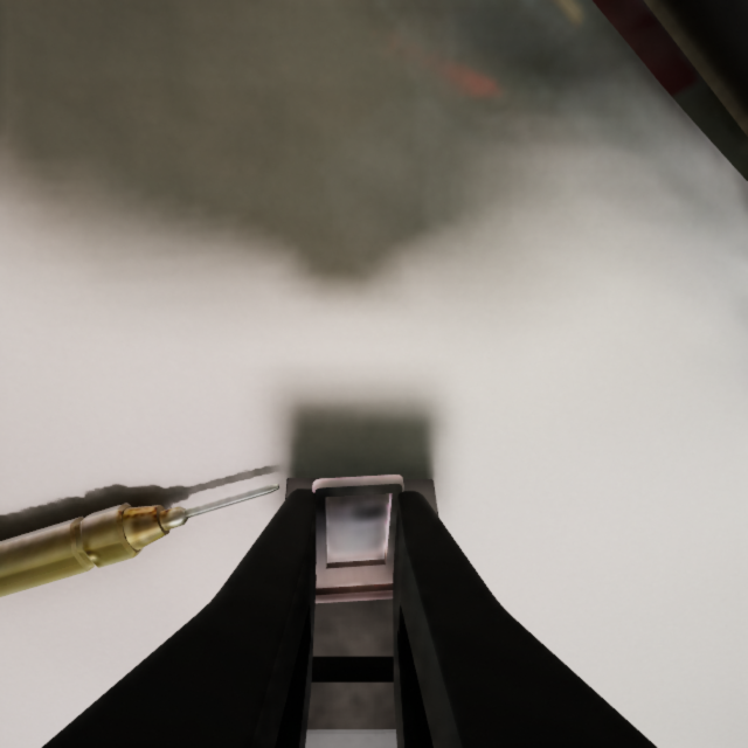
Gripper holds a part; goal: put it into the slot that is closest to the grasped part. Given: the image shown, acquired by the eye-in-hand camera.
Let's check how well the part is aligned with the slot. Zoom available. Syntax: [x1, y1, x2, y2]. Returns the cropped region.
[170, 328, 590, 748]
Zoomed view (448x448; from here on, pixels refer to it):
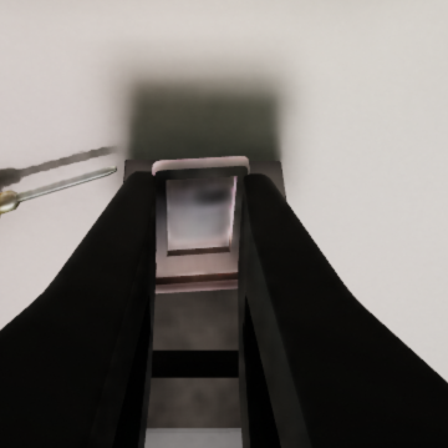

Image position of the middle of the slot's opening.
[207, 363]

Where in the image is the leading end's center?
[197, 284]

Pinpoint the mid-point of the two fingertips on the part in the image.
[198, 209]

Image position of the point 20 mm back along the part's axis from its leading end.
[191, 169]

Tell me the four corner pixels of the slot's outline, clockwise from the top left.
[147, 350], [267, 350], [269, 377], [146, 377]

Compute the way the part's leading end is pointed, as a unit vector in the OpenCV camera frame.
[0.02, 0.83, 0.55]

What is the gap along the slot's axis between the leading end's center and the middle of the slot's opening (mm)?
19.0 mm

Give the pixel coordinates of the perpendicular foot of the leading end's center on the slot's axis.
[212, 268]

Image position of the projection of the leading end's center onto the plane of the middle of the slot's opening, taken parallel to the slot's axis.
[193, 380]

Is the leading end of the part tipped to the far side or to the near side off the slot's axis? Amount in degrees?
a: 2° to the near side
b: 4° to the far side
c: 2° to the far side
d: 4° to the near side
c

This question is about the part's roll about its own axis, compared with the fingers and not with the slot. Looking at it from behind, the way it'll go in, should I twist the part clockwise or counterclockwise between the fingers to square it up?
clockwise

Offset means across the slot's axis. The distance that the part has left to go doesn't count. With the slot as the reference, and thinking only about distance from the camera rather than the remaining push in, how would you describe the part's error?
Closer to the camera than the target
